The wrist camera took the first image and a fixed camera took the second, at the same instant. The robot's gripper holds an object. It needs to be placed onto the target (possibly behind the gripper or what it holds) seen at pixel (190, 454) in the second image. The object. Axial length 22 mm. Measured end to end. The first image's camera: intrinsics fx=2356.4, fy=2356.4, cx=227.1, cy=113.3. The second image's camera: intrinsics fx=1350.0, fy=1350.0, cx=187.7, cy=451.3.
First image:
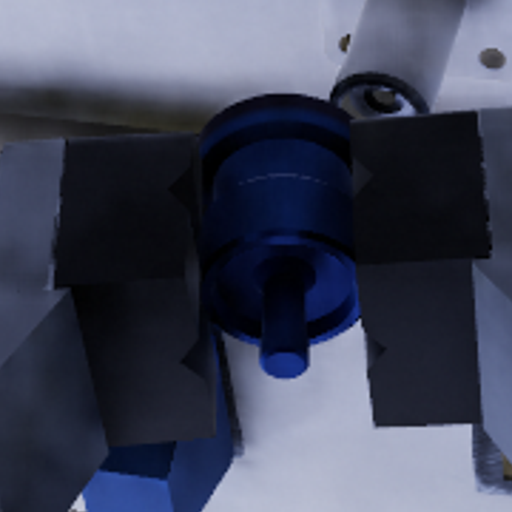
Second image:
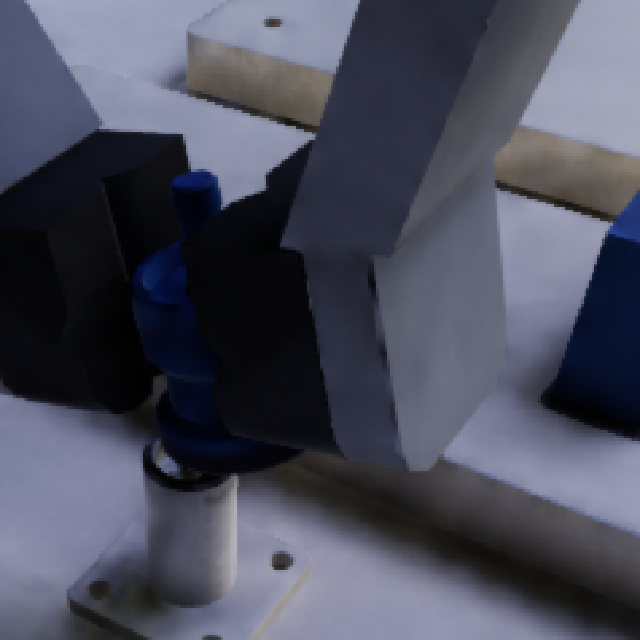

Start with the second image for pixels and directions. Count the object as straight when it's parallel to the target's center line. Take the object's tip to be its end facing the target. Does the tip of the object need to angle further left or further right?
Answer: Further left
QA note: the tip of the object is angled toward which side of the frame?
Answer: Right
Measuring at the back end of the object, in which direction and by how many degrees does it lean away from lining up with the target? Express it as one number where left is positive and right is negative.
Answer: +12°
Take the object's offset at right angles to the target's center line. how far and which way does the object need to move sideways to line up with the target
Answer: 4.8 mm left
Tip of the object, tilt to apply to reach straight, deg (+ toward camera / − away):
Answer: -9°
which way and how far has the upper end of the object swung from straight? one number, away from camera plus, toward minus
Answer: +9°
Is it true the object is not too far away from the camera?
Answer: Yes
